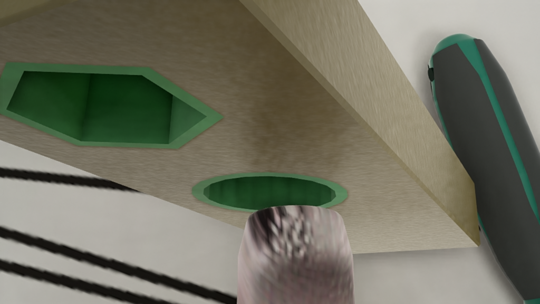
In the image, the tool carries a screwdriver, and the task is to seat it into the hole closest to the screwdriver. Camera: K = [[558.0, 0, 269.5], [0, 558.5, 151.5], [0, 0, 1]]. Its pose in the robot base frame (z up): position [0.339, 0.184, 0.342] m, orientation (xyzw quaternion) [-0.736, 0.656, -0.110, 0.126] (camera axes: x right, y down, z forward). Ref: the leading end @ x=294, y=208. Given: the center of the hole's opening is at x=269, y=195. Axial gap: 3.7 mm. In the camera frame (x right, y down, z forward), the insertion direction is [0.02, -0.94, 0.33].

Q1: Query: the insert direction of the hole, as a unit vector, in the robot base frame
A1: [1.00, 0.09, 0.00]
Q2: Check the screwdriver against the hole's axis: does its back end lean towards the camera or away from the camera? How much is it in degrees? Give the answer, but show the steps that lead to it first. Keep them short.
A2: If it were straight, the screwdriver would be seen about 77° from end-on
It's seen about 78° from end-on
Its back end leans 78 - 77 = 1° away from the camera, so its leading end points towards the camera
Final answer: 1° away
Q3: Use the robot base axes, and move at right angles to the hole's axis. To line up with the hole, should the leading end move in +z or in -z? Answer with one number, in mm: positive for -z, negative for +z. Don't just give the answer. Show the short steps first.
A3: Move right ≈ -4.5 mm, along [0.09, -1.00, 0.01]
Move away from the camera ≈ 5.1 mm, along [0.00, -0.01, -1.00]
z: -4.5 × 0.01 + 5.1 × -1.0 = -5.1 mm
Final answer: +5.1
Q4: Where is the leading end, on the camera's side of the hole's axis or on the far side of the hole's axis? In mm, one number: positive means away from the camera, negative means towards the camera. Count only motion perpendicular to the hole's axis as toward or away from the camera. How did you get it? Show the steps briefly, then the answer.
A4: Leading end at x=294, y=208, hole at x=269, y=195
Gap along the axis ≈ 3.7 mm
Pushed straight in, it lands at x=294, y=188
Its miss has a component of 7.5 px towards the camera
Scale that way ≈ 1.48 px/mm
Offset = 7.5 / 1.48 = 5.1 mm
Final answer: -5.1
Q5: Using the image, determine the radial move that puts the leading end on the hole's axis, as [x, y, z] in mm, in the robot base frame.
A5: [-0.4, 4.4, -5.1]
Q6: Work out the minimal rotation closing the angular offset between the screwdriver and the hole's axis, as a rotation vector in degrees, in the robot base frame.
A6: [0, 1, -1]
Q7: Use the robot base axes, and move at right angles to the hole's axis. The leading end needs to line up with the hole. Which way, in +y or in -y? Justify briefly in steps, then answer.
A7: Move right ≈ -4.5 mm, along [0.09, -1.00, 0.01]
Move away from the camera ≈ 5.1 mm, along [0.00, -0.01, -1.00]
y: -4.5 × -1.0 + 5.1 × -0.01 = 4.4 mm
Final answer: +y
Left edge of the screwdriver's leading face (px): x=249, y=208
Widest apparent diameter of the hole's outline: 132 px
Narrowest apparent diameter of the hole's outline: 34 px
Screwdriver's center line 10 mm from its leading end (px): x=295, y=268
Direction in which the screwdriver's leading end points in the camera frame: [0.00, -0.95, 0.31]
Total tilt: 2°
